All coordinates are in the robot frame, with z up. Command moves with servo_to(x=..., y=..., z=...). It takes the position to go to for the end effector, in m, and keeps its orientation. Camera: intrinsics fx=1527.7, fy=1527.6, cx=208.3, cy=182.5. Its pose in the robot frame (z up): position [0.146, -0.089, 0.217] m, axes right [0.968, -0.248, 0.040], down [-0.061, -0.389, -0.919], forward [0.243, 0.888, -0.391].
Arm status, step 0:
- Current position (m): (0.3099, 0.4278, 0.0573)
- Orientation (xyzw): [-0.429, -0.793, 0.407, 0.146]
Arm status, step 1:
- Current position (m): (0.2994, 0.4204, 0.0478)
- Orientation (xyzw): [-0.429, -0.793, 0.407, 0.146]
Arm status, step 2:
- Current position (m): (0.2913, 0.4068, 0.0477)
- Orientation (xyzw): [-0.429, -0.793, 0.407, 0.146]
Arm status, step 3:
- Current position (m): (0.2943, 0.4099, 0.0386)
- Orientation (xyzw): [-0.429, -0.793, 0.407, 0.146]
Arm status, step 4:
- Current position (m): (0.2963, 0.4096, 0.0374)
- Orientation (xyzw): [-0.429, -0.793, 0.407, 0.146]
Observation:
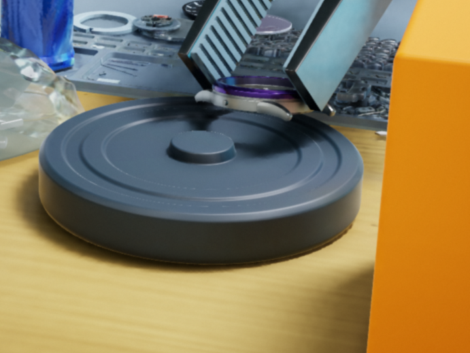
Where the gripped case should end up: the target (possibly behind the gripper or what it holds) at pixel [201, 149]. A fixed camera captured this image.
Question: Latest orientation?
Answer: [-0.429, -0.793, 0.407, 0.146]
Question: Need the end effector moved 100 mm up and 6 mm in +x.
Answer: servo_to(x=0.3023, y=0.4096, z=0.1374)
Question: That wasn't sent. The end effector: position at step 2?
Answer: (0.2913, 0.4068, 0.0477)
